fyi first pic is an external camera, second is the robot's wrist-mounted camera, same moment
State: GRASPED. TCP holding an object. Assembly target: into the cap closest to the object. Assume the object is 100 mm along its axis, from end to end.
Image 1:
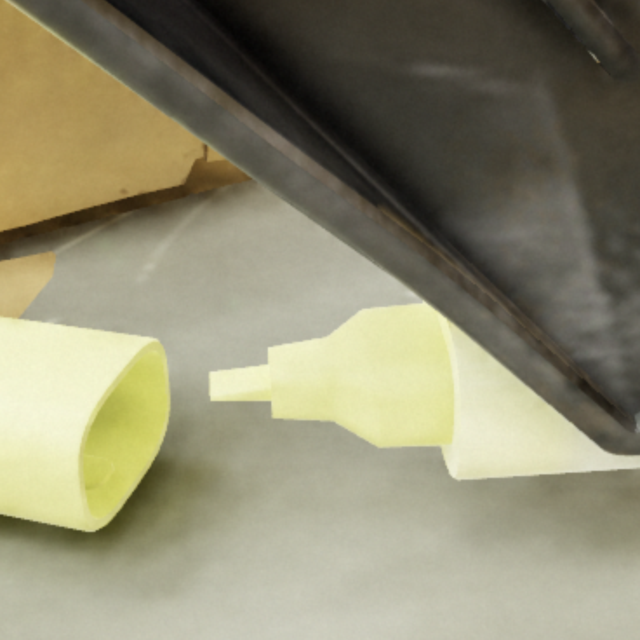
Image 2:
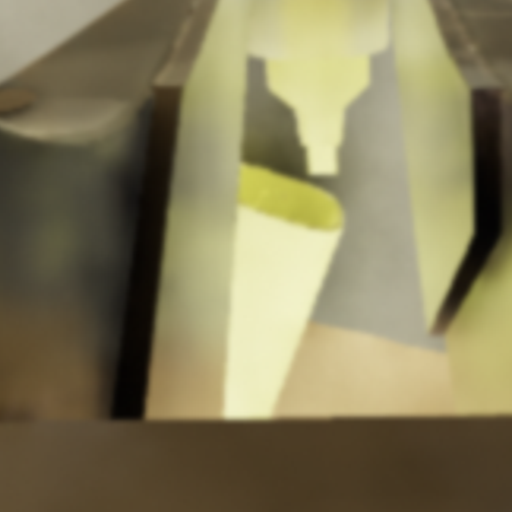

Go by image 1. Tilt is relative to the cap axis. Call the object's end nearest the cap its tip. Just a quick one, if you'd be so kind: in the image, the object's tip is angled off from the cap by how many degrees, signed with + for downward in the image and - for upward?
+13°
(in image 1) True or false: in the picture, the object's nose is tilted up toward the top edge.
False
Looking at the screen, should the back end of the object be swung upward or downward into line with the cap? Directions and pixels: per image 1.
downward
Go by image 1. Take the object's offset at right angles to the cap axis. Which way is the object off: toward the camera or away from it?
Toward the camera, 9.1 mm.
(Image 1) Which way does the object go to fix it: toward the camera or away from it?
Away from the camera, 9.1 mm.
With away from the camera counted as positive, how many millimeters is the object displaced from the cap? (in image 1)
-9.1 mm
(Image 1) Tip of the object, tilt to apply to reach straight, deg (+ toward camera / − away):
-17°
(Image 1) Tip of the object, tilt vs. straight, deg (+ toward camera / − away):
17°
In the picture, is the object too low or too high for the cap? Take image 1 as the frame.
It's too high in the picture.
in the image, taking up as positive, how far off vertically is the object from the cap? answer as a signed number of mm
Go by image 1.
+6.1 mm
